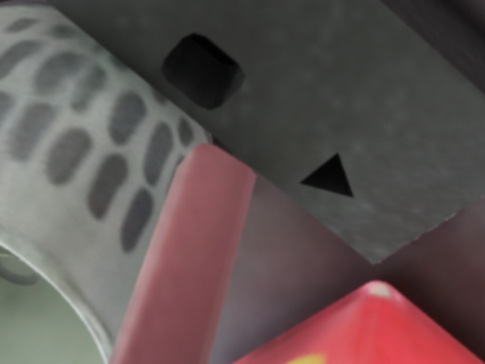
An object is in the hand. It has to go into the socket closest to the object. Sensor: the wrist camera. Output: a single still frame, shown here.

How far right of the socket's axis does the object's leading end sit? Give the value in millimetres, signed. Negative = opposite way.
+13.0

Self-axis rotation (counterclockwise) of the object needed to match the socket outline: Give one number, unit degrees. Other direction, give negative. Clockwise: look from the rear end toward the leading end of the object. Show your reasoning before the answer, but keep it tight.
Across its leading end, its midline runs from (185, 157) to (244, 194)
Matched to the socket, that would run from (187, 155) to (242, 195)
So it's rolled about 5° counterclockwise
Answer: -5

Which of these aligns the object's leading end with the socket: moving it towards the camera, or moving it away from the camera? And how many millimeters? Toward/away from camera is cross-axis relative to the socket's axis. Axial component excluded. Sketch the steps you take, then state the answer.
Leading end at (215, 175), socket at (202, 72)
Gap along the axis ≈ 27.0 mm
Pushed straight in, it lands at (241, 111)
Its miss has a component of 18.9 px away from the camera
Scale that way ≈ 3.34 px/mm
Offset = 18.9 / 3.34 = 5.7 mm
Answer: Towards, 5.7 mm

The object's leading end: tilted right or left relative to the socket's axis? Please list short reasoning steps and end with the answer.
Leading end at (215, 175)
50 mm back along its center line: (165, 339)
If it were straight, that would be at (151, 331)
The difference has a component of 16.8 px right
At about 5.17 px/mm, that's 16.8 / 5.17 = 3.2 mm
Its rear end leans asin(3.2 / 50) = 4° that way, so its leading end points left
Answer: Left

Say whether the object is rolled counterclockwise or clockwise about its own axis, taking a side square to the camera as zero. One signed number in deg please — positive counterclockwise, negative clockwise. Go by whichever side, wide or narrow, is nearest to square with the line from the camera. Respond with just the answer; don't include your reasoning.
-20

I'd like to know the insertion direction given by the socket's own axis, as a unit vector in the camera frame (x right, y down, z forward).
[0.30, -0.67, 0.69]

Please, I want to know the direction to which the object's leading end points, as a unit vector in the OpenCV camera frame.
[0.24, -0.70, 0.67]
